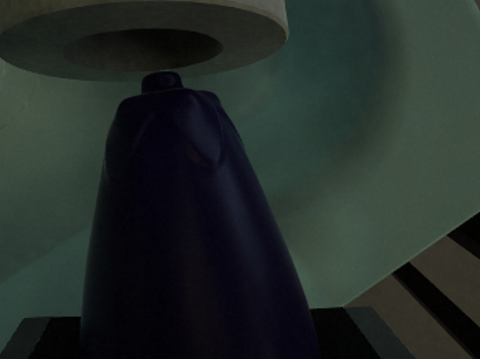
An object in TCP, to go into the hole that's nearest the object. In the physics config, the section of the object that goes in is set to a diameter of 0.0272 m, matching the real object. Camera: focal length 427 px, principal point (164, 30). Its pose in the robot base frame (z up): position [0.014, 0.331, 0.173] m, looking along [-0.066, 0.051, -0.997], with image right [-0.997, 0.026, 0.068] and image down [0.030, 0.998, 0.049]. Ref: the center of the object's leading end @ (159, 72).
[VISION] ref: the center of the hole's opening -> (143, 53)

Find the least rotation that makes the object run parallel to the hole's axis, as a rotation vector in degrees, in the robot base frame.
[2, 2, -5]
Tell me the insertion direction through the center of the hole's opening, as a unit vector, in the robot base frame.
[0.00, -0.93, -0.36]
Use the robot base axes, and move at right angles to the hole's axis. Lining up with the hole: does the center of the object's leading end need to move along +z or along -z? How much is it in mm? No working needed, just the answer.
0.6 mm -z
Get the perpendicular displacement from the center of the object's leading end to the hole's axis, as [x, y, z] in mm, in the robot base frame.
[2.9, 0.2, -0.6]
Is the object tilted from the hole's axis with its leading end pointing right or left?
Left
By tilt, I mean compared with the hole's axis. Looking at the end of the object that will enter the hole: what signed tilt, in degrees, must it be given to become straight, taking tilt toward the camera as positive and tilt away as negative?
-2°
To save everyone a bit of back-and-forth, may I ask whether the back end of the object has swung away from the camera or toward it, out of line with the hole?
Away
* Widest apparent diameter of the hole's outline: 161 px
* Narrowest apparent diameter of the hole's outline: 43 px
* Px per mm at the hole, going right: 5.4
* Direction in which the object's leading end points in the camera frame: [-0.14, -0.95, 0.27]
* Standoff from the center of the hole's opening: 3.8 mm
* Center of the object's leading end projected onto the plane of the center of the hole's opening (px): (158, 52)
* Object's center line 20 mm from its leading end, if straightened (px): (165, 190)
